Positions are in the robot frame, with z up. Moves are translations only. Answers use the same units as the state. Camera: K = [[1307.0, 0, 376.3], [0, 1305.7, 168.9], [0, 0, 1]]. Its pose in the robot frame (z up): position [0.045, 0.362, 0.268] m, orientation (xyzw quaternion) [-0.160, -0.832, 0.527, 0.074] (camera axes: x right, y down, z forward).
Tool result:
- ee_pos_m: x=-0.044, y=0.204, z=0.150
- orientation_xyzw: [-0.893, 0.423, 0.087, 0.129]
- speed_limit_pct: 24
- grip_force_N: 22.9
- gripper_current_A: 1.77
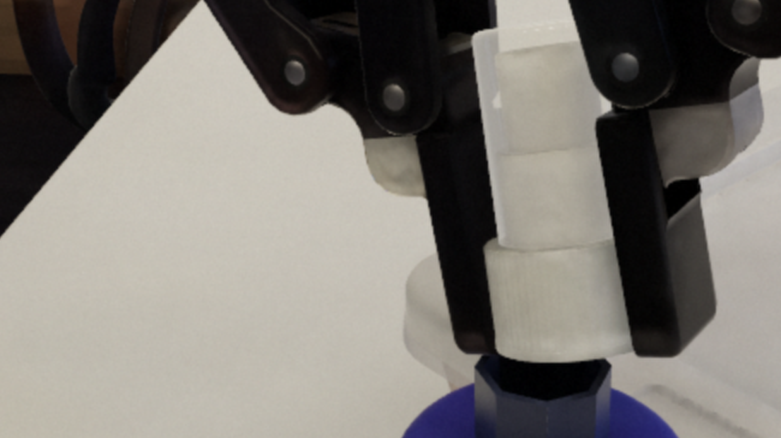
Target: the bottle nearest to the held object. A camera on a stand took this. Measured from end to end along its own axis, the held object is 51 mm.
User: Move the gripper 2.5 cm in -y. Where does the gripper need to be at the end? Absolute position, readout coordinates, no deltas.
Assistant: x=-0.044, y=0.179, z=0.150
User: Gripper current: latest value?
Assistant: 1.77 A
